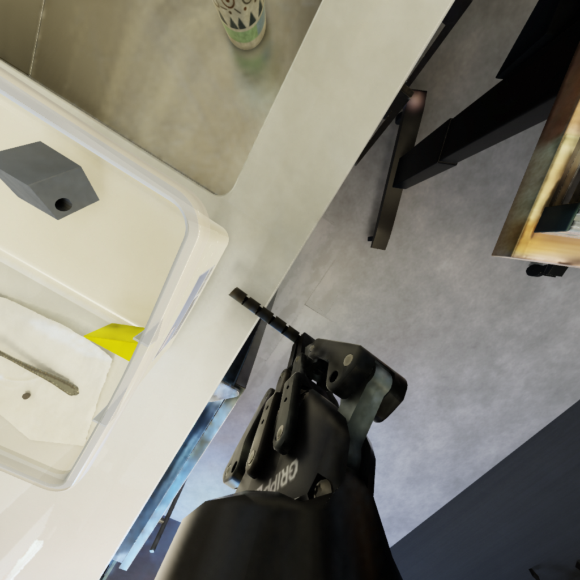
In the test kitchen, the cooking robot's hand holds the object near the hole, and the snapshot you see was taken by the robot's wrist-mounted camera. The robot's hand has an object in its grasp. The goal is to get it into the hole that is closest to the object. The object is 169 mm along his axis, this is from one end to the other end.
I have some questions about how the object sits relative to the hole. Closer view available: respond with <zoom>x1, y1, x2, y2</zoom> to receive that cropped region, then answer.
<zoom>10, 20, 340, 350</zoom>
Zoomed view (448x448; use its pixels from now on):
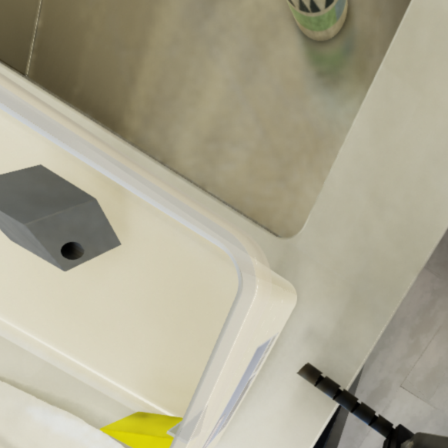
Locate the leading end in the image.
(301,367)
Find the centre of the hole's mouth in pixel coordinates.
(73,251)
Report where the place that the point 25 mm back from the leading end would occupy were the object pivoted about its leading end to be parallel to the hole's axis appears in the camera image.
(333,385)
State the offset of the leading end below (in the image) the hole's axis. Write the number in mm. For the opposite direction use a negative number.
-10.8
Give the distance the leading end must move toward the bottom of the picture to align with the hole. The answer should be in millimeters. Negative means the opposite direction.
10.8
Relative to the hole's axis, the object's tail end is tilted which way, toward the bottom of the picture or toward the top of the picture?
Down
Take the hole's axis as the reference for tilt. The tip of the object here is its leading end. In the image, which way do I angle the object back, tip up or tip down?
Tip down
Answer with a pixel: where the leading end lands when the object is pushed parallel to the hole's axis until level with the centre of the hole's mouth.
(93,242)
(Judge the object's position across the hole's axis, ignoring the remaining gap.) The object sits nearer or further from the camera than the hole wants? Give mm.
Further, 4.7 mm.
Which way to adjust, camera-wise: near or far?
Near.
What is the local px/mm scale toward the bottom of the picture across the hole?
1.8
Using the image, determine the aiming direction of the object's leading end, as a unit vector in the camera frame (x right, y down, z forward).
[-0.80, -0.60, -0.07]
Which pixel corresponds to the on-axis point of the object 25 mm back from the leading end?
(331,388)
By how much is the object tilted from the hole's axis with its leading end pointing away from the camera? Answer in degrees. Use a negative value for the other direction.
1
